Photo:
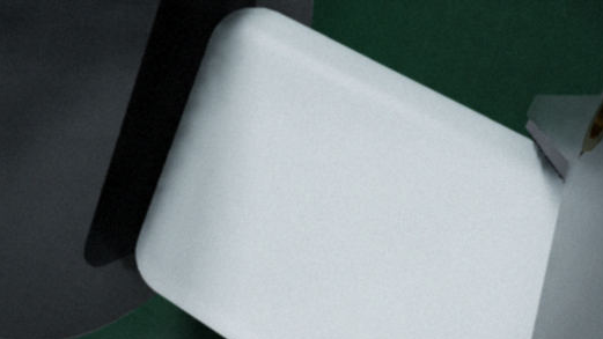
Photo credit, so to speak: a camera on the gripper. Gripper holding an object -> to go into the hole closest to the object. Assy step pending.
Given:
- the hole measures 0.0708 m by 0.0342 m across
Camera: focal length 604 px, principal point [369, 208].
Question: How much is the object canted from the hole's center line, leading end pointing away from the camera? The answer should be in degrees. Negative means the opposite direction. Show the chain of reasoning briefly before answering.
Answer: If it were straight, the object would be seen about 61° from end-on
It's seen about 61° from end-on
Its back end leans 61 - 61 = 0°
Final answer: 0

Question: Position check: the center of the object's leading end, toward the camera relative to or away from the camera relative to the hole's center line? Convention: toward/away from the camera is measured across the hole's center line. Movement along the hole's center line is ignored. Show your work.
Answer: Leading end at [200, 137], hole at [176, 121]
Gap along the axis ≈ 2.7 mm
Pushed straight in, it lands at [191, 132]
Its miss has a component of 19.1 px away from the camera
Scale that way ≈ 2.36 px/mm
Offset = 19.1 / 2.36 = 8.1 mm
Final answer: away

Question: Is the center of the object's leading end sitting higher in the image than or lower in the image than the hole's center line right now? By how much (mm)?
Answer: lower, 0.5 mm

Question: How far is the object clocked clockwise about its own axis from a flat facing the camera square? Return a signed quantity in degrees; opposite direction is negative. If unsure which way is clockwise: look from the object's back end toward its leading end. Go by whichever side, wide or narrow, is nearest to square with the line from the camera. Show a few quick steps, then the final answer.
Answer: Across its leading end, its midline runs from [162, 241] to [244, 21]
Square to the camera, that would run from [137, 243] to [262, 33]
So it's rolled about 20° counterclockwise
Final answer: -20

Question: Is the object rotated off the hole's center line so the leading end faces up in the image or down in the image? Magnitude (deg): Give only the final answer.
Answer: up, 1°
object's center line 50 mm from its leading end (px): [383, 243]
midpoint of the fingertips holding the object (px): [486, 283]
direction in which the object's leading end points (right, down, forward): [-0.85, -0.48, 0.22]
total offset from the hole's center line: 8.1 mm
